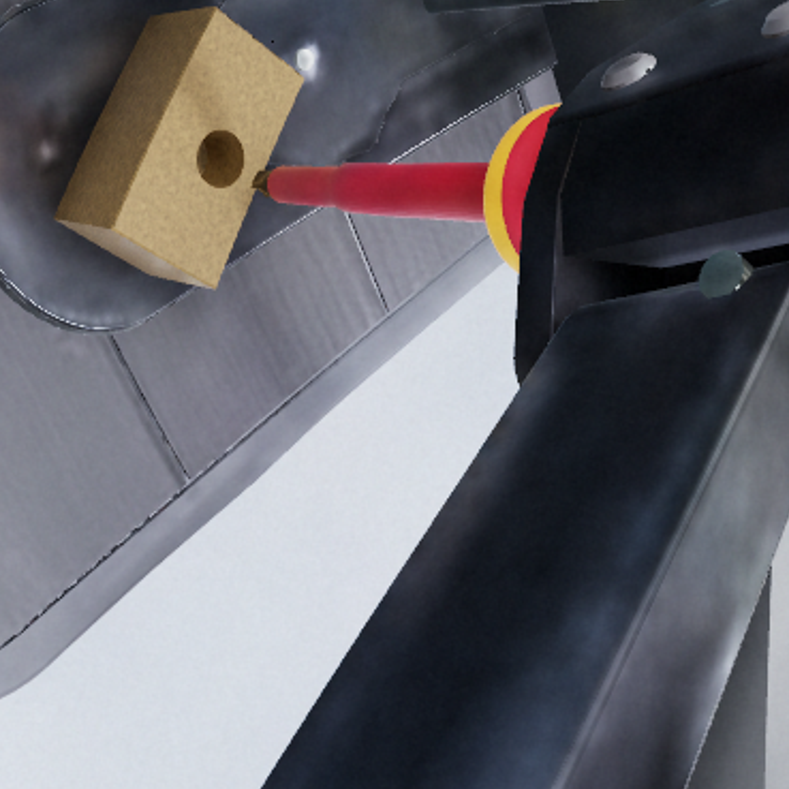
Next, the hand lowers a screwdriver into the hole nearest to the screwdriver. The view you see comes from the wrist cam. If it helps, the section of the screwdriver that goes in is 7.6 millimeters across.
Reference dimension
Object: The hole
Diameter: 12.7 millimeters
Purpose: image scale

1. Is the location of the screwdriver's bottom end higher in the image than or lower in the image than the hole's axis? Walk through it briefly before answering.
Leading end at [254, 183], hole at [220, 158]
Gap along the axis ≈ 5.0 mm
Pushed straight in, it lands at [242, 182]
Its miss has a component of 22.0 px toward the bottom of the picture
Scale that way ≈ 4.65 px/mm
Offset = 22.0 / 4.65 = 4.7 mm
Answer: lower
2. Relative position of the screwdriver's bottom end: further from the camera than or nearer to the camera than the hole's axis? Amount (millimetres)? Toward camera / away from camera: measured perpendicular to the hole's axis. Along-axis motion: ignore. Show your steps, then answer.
Leading end at [254, 183], hole at [220, 158]
Gap along the axis ≈ 5.0 mm
Pushed straight in, it lands at [242, 182]
Its miss has a component of 22.3 px further from the camera
Scale that way ≈ 3.73 px/mm
Offset = 22.3 / 3.73 = 6.0 mm
Answer: further, 6.0 mm
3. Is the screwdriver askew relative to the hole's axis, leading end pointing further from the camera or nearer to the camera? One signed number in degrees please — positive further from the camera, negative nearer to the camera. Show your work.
If it were straight, the screwdriver would be seen about 33° from end-on
It's seen about 22° from end-on
Its back end leans 33 - 22 = 11° nearer to the camera, so its leading end points further from the camera
Answer: 11
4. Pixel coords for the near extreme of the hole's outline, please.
[196, 157]
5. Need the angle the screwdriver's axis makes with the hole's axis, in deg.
11°
